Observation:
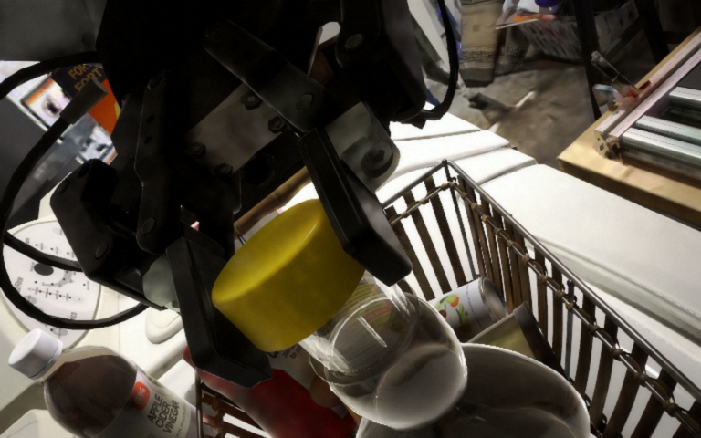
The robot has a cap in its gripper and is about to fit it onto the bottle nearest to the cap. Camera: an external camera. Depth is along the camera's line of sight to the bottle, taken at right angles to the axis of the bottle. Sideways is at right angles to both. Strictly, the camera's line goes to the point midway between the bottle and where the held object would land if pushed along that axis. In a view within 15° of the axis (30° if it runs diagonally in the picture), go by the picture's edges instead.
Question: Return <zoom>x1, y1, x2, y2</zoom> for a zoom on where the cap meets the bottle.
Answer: <zoom>230, 178, 490, 438</zoom>
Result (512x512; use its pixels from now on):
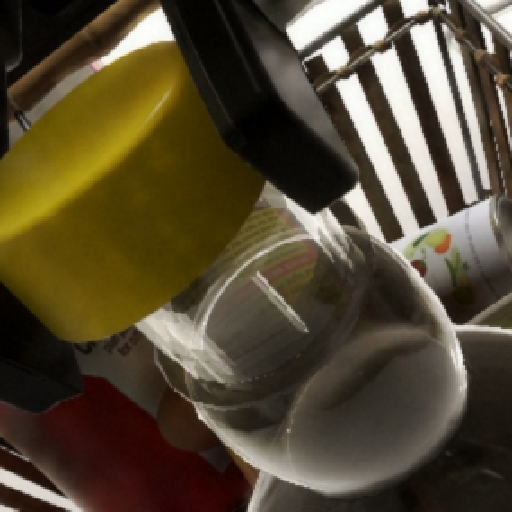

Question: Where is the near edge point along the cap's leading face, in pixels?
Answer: [201, 276]

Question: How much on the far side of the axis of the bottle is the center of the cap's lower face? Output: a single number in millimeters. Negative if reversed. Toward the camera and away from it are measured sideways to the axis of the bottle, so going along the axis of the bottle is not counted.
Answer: -6.3

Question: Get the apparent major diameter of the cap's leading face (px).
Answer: 289

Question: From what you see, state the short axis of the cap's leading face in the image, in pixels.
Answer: 112

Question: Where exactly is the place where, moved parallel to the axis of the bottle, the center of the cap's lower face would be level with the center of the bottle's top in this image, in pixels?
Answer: [199, 270]

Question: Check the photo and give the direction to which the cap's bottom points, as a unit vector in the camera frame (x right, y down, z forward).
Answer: [0.61, 0.72, 0.33]

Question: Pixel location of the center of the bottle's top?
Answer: [199, 227]

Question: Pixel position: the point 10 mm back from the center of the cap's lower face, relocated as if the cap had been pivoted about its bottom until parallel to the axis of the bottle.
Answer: [109, 179]

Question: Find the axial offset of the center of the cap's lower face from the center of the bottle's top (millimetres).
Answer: 8.9

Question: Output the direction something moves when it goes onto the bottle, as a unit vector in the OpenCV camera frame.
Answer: [0.53, 0.65, 0.55]

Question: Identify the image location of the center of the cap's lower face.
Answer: [158, 229]

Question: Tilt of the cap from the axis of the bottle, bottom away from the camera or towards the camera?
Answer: towards

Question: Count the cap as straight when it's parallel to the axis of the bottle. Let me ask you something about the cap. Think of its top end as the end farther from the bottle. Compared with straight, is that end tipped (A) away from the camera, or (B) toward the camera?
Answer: A

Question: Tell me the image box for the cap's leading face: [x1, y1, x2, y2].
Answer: [49, 128, 273, 344]
